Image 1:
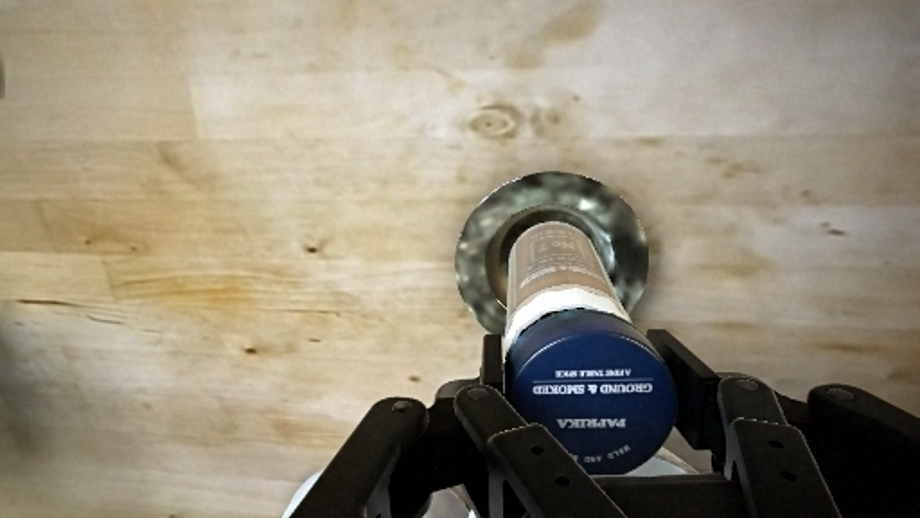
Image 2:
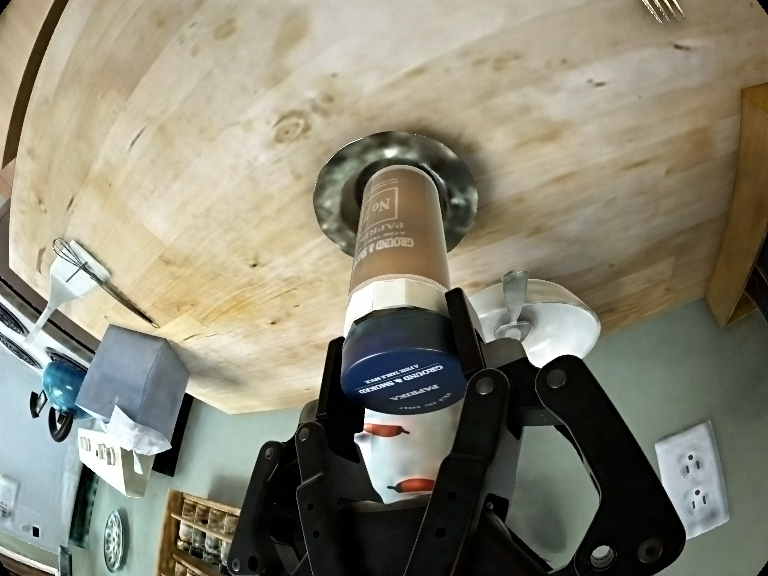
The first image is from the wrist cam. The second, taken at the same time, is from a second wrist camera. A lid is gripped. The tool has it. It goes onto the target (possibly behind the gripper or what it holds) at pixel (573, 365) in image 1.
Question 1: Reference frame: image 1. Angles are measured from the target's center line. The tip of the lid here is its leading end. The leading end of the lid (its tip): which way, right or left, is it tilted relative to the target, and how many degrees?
Left, 5°

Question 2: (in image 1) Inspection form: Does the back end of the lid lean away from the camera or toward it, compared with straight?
The back end leans 3° toward the camera.

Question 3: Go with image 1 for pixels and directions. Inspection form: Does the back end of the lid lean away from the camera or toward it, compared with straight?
The back end leans 3° toward the camera.

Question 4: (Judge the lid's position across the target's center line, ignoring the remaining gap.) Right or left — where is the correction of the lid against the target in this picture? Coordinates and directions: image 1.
Left

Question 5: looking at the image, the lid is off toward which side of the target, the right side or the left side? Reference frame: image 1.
the right side

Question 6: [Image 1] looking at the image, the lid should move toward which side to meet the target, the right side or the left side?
the left side

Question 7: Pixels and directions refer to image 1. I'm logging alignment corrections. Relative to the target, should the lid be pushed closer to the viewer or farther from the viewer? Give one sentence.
It should be pushed closer to the viewer.
